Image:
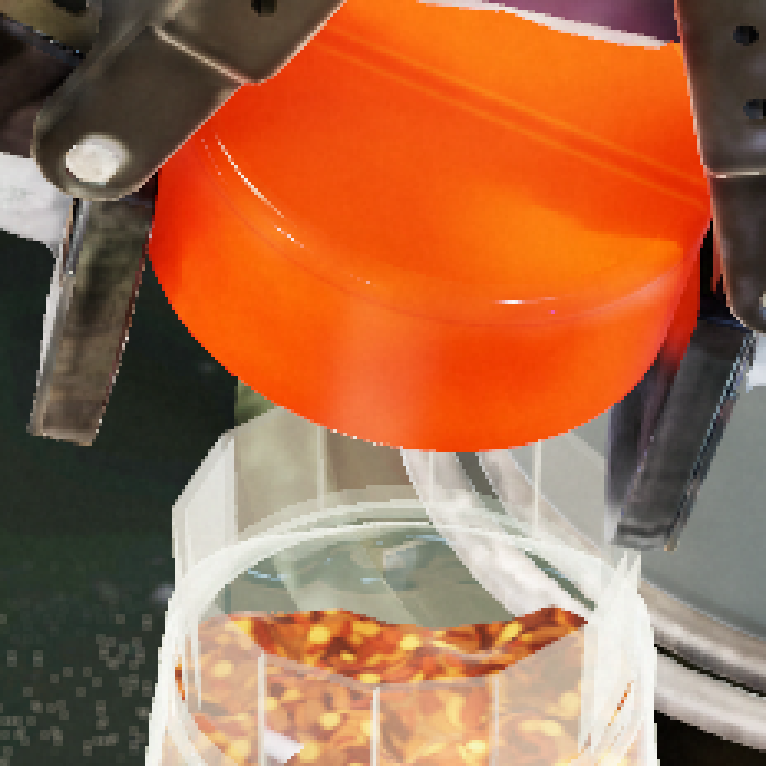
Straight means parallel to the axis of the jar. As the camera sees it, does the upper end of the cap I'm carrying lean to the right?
Yes
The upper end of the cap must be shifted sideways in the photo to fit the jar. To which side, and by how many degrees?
Left, 12°
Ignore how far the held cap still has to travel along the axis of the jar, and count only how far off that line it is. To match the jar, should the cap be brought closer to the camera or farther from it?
Closer
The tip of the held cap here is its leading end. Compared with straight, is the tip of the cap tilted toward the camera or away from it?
The tip is tilted 9° away from the camera.
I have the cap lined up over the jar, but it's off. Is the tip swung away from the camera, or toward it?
Away from the camera.
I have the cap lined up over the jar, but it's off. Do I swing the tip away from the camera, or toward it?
Toward the camera.
